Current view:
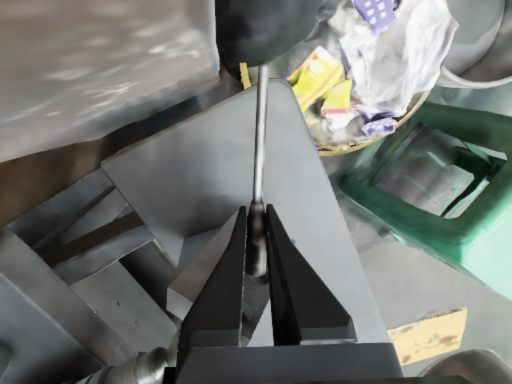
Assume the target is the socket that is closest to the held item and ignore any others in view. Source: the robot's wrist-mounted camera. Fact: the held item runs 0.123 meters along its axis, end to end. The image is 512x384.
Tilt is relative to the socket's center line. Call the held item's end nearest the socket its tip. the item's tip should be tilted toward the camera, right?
no

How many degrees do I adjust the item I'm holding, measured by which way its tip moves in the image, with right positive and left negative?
-16.5°

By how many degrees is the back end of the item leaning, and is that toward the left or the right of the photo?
16.5°, toward the left.

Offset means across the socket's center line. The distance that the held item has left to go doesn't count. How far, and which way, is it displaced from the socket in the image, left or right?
3.9 mm left

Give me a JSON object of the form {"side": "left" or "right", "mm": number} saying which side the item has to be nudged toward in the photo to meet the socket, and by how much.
{"side": "right", "mm": 3.9}
